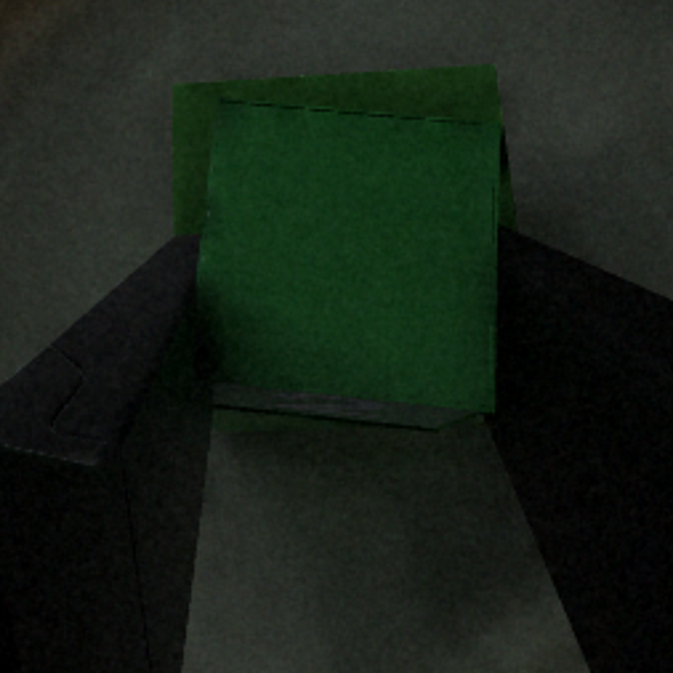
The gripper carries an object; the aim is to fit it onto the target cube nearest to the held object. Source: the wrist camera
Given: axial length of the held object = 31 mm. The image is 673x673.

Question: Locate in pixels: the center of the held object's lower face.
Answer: (327, 304)
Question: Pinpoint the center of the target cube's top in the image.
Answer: (342, 226)
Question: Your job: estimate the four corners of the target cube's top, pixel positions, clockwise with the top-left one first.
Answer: (172, 82), (497, 61), (541, 394), (172, 406)
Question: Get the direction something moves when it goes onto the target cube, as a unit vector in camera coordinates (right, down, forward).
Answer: [0.10, 0.32, 0.94]
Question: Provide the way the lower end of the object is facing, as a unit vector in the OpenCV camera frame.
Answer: [0.03, 0.31, 0.95]
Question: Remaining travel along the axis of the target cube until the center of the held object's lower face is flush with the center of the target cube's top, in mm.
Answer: 3.6 mm
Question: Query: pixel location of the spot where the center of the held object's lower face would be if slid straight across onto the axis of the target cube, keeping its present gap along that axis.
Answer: (342, 218)
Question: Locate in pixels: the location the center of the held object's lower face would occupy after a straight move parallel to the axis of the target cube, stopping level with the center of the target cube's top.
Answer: (327, 310)
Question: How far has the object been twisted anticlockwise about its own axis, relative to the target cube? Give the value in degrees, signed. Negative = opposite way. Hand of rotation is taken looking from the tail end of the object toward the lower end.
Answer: -8
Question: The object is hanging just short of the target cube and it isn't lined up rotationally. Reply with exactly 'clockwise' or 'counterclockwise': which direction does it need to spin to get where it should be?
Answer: counterclockwise
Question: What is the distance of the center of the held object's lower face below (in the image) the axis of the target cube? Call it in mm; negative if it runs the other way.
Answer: 12.2
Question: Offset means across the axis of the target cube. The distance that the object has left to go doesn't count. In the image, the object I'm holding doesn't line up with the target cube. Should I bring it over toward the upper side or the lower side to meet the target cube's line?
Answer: upper
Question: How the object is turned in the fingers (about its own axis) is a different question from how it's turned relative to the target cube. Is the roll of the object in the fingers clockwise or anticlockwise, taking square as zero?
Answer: Clockwise
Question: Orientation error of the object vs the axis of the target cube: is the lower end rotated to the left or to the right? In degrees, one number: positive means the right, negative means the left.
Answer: -4
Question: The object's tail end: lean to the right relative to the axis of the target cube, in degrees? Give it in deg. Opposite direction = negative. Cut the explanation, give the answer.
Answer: 4
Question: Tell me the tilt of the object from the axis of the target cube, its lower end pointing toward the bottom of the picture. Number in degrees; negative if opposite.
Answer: -1
